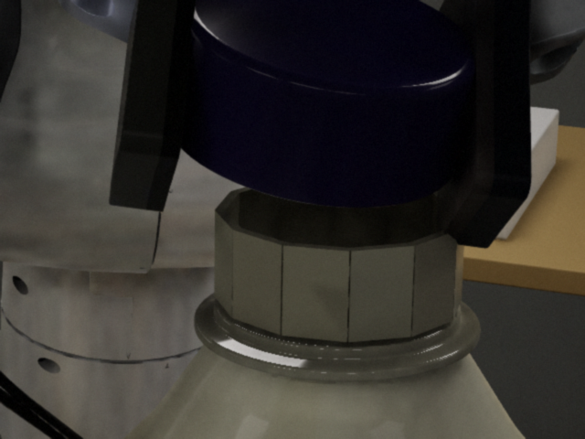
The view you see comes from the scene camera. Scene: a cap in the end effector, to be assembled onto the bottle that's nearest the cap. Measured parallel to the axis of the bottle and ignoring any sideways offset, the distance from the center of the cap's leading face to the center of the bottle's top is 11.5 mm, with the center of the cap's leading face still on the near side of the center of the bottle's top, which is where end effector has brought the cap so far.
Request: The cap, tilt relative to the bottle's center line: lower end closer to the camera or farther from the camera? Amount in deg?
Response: farther, 9.8 degrees
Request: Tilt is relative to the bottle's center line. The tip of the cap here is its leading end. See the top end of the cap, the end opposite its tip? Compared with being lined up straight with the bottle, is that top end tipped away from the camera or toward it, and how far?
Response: Toward the camera, 9.8 degrees.
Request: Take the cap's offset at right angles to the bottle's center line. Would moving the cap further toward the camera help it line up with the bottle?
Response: No
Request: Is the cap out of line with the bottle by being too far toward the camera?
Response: Yes
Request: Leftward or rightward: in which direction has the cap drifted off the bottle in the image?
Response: Leftward
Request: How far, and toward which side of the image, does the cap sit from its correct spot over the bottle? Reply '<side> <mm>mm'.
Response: left 5mm
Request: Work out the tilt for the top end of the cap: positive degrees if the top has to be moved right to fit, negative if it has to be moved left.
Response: -9.0°
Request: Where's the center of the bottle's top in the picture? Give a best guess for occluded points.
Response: (341, 209)
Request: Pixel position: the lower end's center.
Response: (310, 138)
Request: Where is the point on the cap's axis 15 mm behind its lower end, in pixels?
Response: (329, 38)
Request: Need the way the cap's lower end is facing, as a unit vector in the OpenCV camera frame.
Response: [-0.17, 0.87, 0.47]
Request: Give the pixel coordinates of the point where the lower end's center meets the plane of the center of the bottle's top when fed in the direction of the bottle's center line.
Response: (308, 218)
